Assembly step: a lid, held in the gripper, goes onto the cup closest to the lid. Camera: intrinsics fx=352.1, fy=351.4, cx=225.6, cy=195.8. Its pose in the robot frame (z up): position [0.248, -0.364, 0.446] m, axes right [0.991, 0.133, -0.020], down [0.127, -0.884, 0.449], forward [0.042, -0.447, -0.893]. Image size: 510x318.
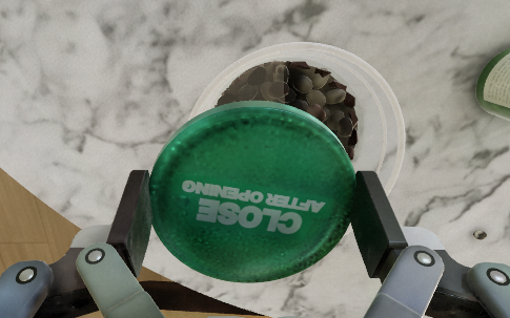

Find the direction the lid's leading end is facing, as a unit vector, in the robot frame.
[-0.02, 0.10, -1.00]
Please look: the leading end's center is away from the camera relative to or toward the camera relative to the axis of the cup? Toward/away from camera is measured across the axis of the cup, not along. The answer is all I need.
away
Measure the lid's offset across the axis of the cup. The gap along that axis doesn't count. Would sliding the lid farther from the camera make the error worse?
Yes
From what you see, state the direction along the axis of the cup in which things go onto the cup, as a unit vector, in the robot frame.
[0.00, 0.00, -1.00]
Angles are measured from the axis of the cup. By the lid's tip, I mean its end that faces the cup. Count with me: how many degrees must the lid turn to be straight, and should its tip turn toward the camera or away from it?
6 degrees, away from the camera.
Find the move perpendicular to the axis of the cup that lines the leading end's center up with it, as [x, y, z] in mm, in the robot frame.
[16.5, 15.6, 0.0]
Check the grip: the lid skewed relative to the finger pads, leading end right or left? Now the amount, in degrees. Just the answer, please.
0°
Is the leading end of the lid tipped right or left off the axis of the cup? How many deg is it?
right, 1°
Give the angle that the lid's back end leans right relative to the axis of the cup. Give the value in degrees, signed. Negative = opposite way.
-1
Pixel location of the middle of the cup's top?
(292,162)
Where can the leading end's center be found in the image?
(250,200)
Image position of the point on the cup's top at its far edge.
(309,250)
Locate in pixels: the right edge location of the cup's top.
(406,134)
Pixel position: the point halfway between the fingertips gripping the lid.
(250,168)
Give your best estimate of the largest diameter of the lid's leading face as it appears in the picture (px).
204 px
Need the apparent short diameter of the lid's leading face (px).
172 px
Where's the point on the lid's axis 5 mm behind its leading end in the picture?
(250,206)
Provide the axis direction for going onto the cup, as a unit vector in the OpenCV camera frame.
[0.02, -0.45, 0.89]
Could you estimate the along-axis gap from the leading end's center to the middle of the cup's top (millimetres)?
11.1 mm
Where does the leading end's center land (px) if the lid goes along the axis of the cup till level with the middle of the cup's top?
(249,188)
